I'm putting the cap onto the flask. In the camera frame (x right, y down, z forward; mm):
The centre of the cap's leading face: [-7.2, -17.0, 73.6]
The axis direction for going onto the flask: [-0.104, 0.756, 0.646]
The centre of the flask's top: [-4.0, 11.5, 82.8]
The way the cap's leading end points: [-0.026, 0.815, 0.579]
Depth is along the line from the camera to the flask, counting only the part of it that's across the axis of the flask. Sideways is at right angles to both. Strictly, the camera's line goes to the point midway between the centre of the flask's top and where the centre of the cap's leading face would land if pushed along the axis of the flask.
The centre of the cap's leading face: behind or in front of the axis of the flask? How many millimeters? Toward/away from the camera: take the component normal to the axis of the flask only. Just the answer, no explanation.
11.6 mm behind
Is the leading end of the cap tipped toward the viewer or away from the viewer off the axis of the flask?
toward
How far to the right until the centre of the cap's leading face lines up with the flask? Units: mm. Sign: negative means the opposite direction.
+6.0
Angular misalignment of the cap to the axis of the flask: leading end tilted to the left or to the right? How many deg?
4° right
